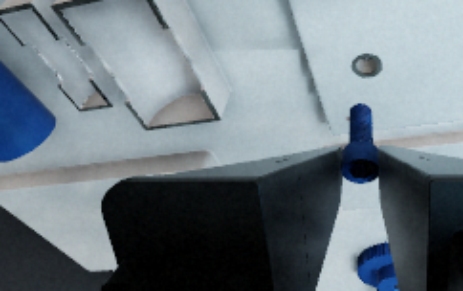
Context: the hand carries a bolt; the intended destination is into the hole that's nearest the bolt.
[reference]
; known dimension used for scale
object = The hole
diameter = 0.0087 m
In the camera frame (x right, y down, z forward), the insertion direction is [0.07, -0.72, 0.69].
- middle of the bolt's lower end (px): (360, 111)
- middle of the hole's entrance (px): (366, 65)
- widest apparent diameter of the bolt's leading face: 22 px
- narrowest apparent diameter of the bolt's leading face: 16 px
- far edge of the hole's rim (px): (366, 74)
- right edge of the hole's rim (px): (377, 65)
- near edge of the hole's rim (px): (366, 57)
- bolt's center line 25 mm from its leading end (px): (360, 163)
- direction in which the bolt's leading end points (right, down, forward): [0.07, -0.71, 0.70]
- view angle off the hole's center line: 37°
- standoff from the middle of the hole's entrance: 30.0 mm
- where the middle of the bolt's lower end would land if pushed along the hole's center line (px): (361, 62)
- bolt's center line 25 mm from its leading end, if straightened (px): (360, 164)
